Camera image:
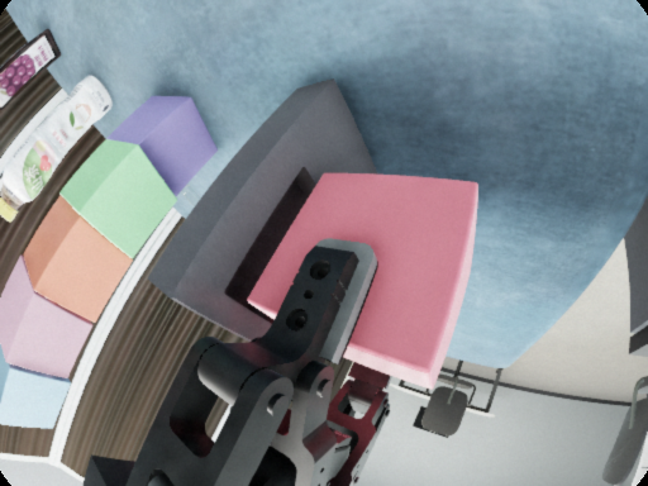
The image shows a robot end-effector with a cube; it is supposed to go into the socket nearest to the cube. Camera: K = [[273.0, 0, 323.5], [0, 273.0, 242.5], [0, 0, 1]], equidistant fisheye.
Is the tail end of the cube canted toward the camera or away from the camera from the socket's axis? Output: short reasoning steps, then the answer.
Leading end at [319, 269]
50 mm back along its center line: [412, 294]
If it were straight, that would be at [412, 290]
The difference has a component of 1.9 px away from the camera
At about 0.63 px/mm, that's 1.9 / 0.63 = 3.0 mm
Its tail end leans asin(3.0 / 50) = 3° that way, so its leading end points toward the camera
Final answer: Away
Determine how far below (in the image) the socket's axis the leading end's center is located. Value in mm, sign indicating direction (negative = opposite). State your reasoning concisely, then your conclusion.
Leading end at [319, 269], socket at [306, 264]
Gap along the axis ≈ 5.4 mm
Pushed straight in, it lands at [311, 267]
Its miss has a component of 1.5 px down in the image
Scale that way ≈ 1.92 px/mm
Offset = 1.5 / 1.92 = 0.8 mm
Final answer: 0.8
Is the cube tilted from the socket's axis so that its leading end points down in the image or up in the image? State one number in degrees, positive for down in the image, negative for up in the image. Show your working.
Leading end at [319, 269]
50 mm back along its center line: [412, 294]
If it were straight, that would be at [412, 290]
The difference has a component of 3.8 px down in the image
At about 2.33 px/mm, that's 3.8 / 2.33 = 1.6 mm
Its tail end leans asin(1.6 / 50) = 2° that way, so its leading end points up in the image
Final answer: -2
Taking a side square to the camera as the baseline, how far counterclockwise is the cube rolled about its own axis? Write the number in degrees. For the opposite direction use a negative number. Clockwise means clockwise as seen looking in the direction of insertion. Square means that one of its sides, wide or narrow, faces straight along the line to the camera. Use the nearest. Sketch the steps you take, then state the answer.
Across its leading end, its midline runs from [288, 328] to [346, 217]
Square to the camera, that would run from [301, 332] to [337, 206]
So it's rolled about 21° clockwise
Final answer: -21
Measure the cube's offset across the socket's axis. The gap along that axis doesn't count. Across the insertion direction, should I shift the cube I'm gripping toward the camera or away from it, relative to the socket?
I should shift it toward the camera.
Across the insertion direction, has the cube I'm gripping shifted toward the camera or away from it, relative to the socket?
It has shifted away from the camera.
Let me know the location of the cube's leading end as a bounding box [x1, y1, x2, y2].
[244, 171, 362, 346]
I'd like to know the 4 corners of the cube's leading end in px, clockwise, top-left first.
[322, 171], [362, 250], [316, 346], [244, 300]
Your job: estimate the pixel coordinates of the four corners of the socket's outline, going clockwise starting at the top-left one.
[303, 165], [355, 246], [308, 345], [223, 293]
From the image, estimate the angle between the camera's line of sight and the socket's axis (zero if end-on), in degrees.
51°
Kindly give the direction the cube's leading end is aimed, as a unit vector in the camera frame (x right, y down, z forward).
[-0.82, -0.18, 0.54]
